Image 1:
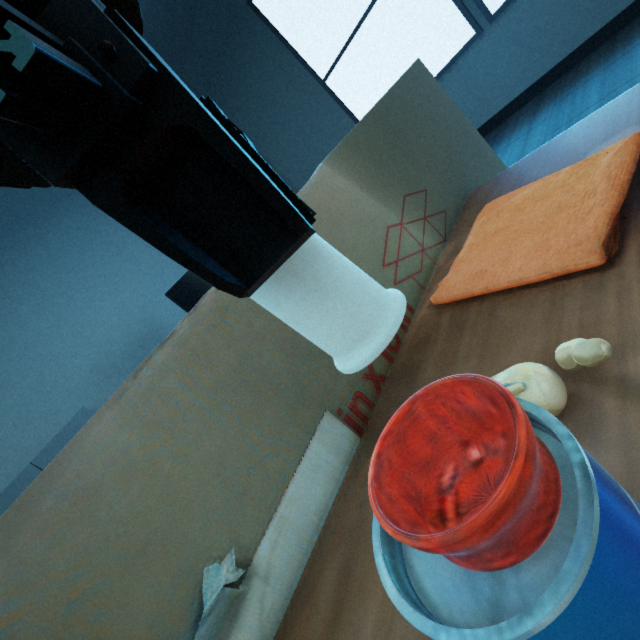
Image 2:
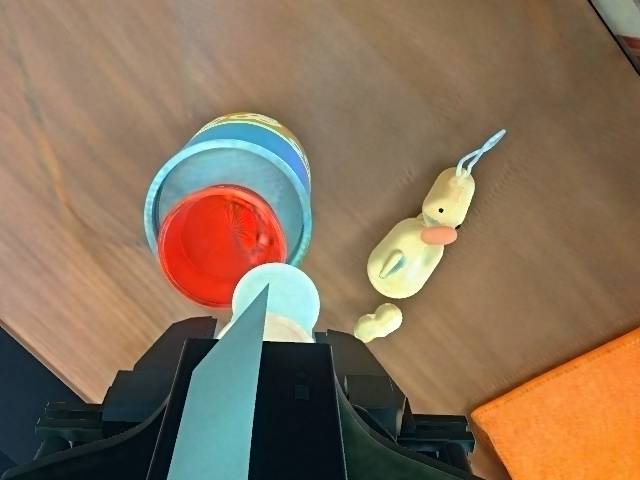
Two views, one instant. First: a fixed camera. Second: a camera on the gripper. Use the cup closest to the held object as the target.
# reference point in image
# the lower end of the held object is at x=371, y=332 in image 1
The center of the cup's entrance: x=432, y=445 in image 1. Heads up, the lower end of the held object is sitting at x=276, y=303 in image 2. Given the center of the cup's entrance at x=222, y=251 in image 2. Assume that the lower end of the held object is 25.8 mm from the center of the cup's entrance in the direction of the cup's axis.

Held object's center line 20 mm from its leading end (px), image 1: x=318, y=292
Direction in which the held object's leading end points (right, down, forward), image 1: [0.78, 0.57, 0.25]
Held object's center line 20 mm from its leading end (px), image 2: x=272, y=325
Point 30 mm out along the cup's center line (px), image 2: x=210, y=282
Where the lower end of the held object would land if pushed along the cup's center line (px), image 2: x=279, y=275
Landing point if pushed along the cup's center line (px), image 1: x=428, y=384

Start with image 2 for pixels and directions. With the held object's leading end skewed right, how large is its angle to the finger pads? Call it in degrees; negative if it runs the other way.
3

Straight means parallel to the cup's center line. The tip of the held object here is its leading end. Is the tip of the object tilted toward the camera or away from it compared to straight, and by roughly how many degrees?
Away from the camera, 4°

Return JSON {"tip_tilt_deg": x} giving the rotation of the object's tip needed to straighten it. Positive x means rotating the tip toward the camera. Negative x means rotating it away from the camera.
{"tip_tilt_deg": 4}

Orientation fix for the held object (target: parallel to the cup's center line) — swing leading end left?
Yes

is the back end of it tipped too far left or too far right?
left

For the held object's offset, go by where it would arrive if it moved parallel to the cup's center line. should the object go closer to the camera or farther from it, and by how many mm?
closer to the camera, 4.2 mm

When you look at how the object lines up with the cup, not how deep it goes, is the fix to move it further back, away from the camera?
No

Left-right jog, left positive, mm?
22.8 mm

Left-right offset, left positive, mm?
-22.8 mm

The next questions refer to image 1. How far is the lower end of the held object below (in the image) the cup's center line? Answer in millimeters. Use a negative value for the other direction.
-12.5

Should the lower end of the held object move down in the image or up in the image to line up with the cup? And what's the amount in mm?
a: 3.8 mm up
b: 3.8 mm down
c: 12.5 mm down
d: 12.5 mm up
c
